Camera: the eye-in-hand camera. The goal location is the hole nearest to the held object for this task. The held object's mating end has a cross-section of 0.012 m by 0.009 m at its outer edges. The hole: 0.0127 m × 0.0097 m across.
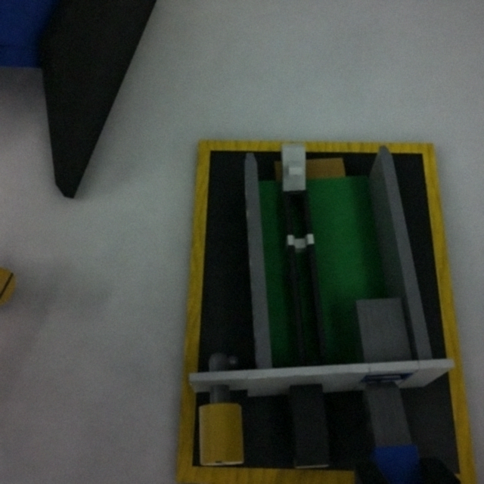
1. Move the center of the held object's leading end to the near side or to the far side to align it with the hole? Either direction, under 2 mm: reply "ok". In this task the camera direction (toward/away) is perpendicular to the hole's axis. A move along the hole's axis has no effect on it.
ok
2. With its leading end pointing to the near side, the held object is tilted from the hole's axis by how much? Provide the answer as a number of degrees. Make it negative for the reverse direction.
-10
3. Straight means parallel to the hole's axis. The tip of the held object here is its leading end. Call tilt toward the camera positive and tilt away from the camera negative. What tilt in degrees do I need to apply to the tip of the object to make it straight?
+10°
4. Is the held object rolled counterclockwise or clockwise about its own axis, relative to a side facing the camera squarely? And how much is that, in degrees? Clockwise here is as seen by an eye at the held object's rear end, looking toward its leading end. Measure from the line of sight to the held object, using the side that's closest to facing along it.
clockwise, 13°
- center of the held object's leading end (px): (378, 385)
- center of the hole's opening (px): (386, 377)
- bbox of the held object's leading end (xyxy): [362, 380, 395, 390]
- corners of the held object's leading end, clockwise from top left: (365, 382), (395, 380), (392, 388), (362, 390)
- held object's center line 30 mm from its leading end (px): (396, 472)
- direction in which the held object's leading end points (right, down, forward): [-0.05, -0.81, 0.58]
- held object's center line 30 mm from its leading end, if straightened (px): (392, 474)
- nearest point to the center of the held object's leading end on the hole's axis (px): (387, 384)
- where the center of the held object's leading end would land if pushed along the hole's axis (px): (377, 378)
